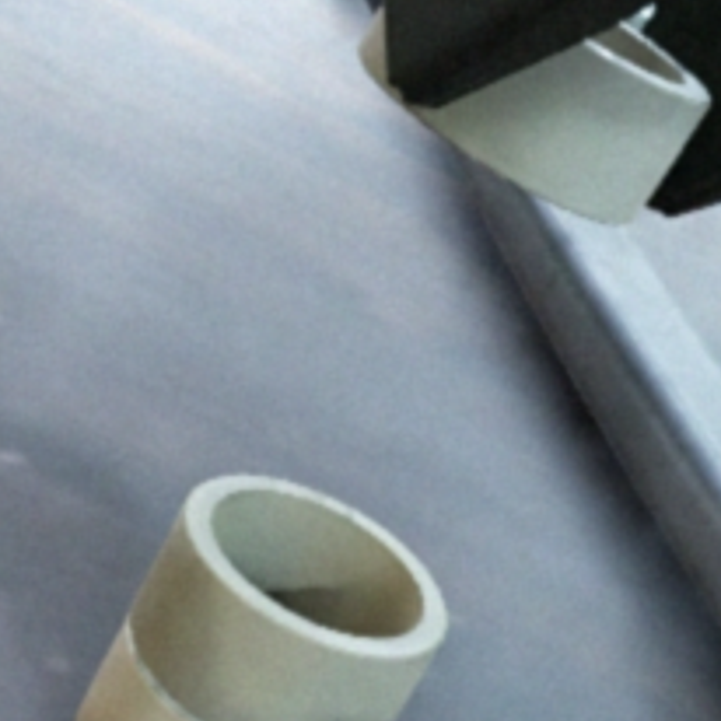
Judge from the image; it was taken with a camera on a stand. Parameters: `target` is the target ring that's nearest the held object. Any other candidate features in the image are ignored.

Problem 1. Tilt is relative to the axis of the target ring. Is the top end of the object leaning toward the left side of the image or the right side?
Right side
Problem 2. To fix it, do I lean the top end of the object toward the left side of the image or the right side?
Left side
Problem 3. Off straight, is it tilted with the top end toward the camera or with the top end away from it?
Top away
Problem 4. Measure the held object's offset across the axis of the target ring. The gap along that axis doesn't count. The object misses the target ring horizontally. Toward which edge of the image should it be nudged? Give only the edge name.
right
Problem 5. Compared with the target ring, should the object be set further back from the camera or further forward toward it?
Further back
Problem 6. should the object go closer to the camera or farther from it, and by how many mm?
farther from the camera, 2.6 mm
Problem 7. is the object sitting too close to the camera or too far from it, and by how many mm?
too close to the camera, 2.6 mm
